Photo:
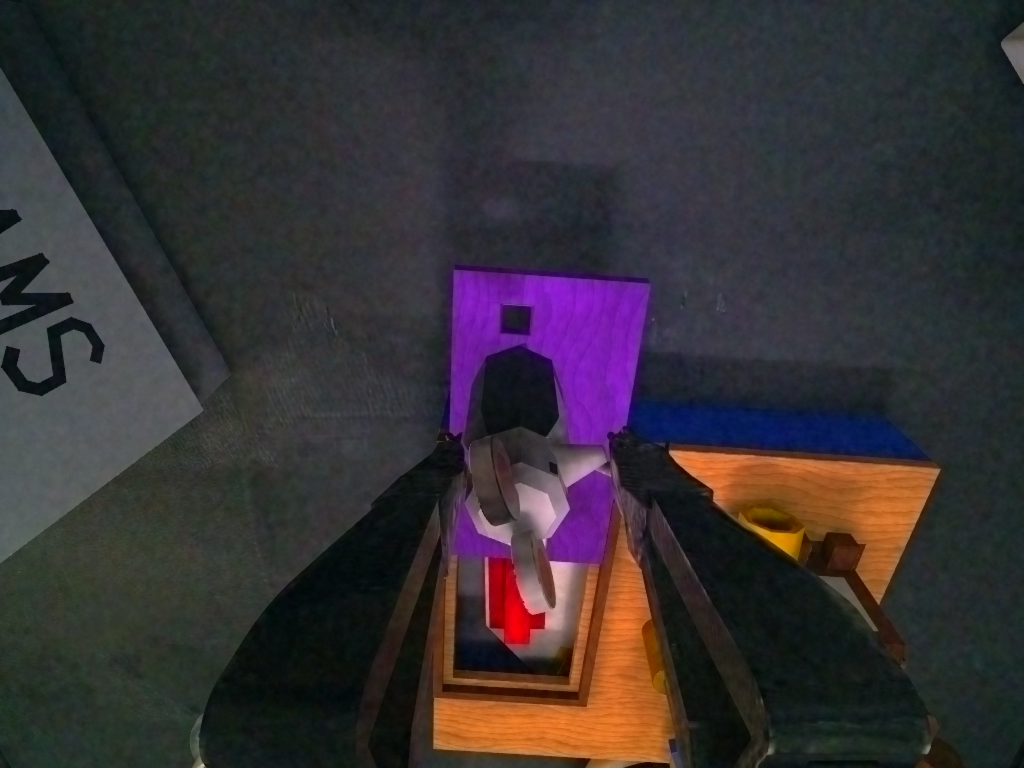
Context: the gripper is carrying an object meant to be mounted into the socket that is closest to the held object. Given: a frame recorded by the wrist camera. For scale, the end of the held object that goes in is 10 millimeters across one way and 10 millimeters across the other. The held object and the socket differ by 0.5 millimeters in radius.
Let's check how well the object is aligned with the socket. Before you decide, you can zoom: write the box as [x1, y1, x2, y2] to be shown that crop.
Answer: [420, 260, 570, 410]
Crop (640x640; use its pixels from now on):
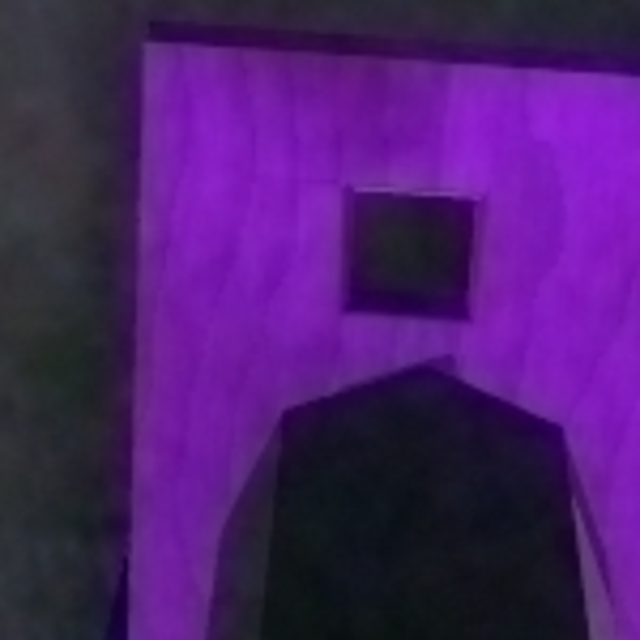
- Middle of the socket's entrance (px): [412, 257]
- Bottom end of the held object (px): [413, 405]
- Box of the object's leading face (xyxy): [349, 346, 476, 462]
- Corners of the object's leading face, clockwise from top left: [349, 376], [445, 346], [476, 434], [381, 462]
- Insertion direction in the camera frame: [0.02, -0.44, 0.90]
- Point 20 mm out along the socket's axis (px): [409, 341]
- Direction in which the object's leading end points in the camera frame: [0.01, -0.45, 0.89]
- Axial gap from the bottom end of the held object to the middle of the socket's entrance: 25 mm
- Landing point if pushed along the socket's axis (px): [416, 295]
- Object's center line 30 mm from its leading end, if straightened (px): [408, 574]
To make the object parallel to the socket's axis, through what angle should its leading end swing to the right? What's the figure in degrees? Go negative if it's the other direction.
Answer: 0.7
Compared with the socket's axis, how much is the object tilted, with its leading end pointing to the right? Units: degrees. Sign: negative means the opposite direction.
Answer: -0.7
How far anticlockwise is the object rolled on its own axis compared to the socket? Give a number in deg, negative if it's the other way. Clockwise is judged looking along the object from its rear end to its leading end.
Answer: 22.7
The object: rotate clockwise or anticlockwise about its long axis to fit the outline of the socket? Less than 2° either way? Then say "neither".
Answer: Clockwise
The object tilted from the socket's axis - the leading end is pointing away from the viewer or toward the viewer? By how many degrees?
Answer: Toward, 0.7°
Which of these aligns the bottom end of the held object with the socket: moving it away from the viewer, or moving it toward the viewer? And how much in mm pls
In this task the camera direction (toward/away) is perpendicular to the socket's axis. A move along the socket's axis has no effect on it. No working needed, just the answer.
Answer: Toward, 4 mm
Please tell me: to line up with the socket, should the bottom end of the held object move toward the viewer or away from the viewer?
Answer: Toward
